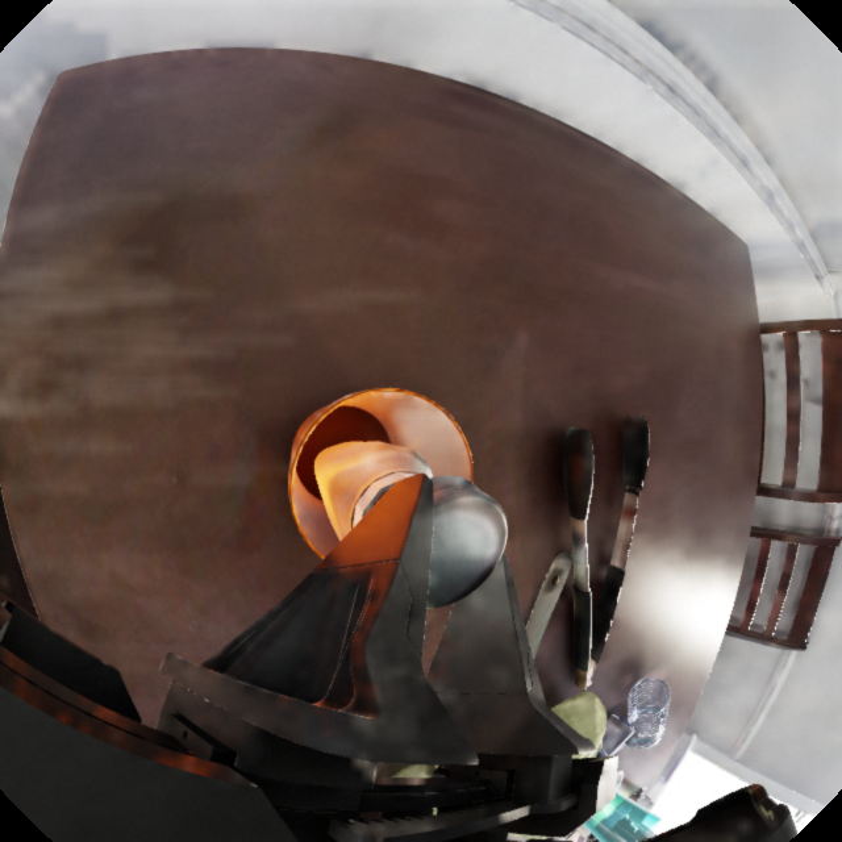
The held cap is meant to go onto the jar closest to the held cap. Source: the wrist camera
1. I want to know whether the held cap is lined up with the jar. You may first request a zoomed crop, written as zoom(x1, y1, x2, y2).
zoom(310, 480, 520, 690)
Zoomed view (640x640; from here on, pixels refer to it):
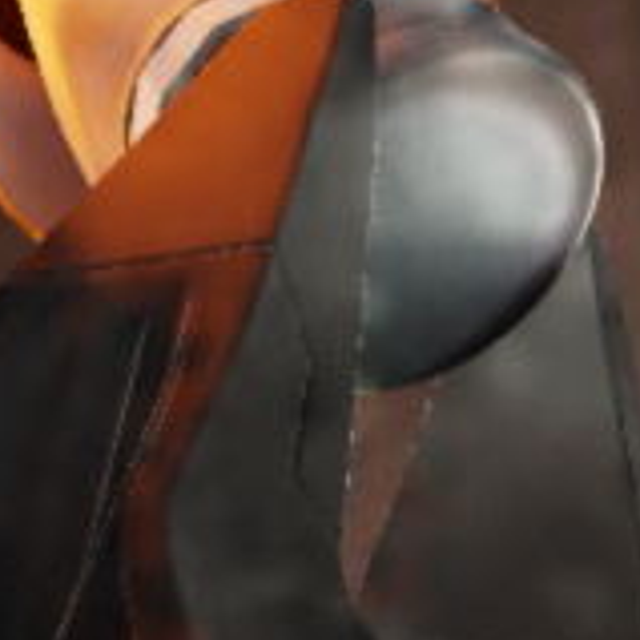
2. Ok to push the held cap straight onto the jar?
Not yet. Tilt the held cap's rear end 3 degrees to the left and 12 degrees toward the top of the picture, pivoting on its leading end. Shift the held cap 3.6 mm to the left. Then guide it straight on.
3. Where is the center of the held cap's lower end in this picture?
(373, 168)
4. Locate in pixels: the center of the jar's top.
(304, 147)
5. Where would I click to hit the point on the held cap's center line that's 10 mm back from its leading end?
(421, 218)
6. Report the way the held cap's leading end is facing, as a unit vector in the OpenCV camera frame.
[-0.45, -0.26, 0.85]
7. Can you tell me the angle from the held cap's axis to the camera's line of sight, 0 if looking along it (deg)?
43 degrees
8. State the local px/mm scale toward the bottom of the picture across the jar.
8.3
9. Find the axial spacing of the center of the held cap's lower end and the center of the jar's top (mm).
10.4 mm
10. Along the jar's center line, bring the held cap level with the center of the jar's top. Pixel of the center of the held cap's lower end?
(333, 138)
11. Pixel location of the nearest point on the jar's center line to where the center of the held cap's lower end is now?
(342, 178)
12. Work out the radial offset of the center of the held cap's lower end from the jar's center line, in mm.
3.7 mm
